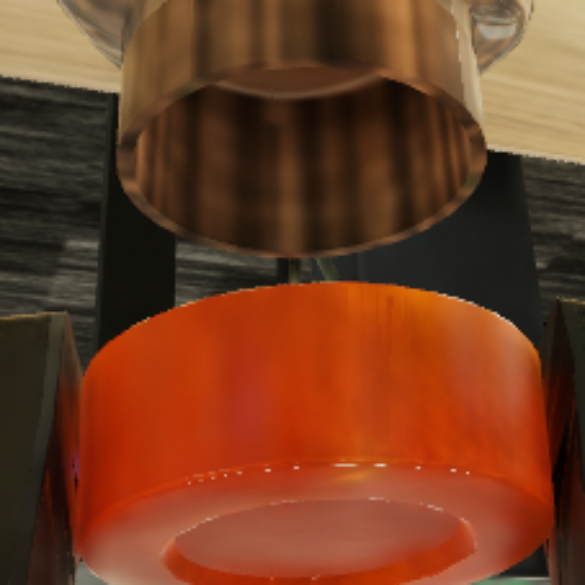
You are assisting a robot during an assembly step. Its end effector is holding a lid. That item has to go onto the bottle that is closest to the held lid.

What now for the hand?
Shift the lid 8 mm towards the camera. Then guide it straight on.

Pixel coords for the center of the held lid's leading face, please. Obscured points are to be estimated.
[314, 387]

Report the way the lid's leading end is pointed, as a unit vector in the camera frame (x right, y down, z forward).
[-0.08, -0.84, 0.53]

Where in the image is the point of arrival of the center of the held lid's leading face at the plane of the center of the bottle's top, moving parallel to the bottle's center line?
[308, 208]

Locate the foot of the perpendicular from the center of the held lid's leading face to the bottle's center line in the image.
[310, 354]

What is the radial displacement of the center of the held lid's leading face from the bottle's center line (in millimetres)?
8
